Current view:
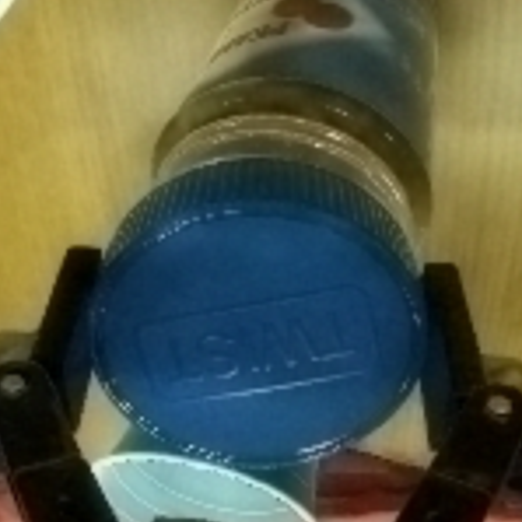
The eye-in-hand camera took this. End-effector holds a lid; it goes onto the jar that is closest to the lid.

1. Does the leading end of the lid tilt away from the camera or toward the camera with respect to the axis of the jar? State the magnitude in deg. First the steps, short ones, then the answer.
Leading end at (258, 301)
10 mm back along its center line: (257, 326)
If it were straight, that would be at (248, 333)
The difference has a component of 7.9 px toward the camera
At about 2.84 px/mm, that's 7.9 / 2.84 = 2.8 mm
Its rear end leans asin(2.8 / 10) = 16° that way, so its leading end points away from the camera
Final answer: away, 16°
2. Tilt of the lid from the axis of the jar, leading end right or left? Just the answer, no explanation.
left
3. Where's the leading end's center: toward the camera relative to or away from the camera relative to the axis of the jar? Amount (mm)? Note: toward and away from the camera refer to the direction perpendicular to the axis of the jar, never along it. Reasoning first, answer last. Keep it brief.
Leading end at (258, 301), jar at (268, 262)
Gap along the axis ≈ 12.3 mm
Pushed straight on, it lands at (270, 264)
Its miss has a component of 1.3 px away from the camera
Scale that way ≈ 2.88 px/mm
Offset = 1.3 / 2.88 = 0.5 mm
Final answer: away, 0.5 mm
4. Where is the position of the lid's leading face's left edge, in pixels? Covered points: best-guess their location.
(102, 262)
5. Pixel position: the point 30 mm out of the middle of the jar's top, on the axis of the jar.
(236, 357)
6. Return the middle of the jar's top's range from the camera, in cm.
19.0 cm
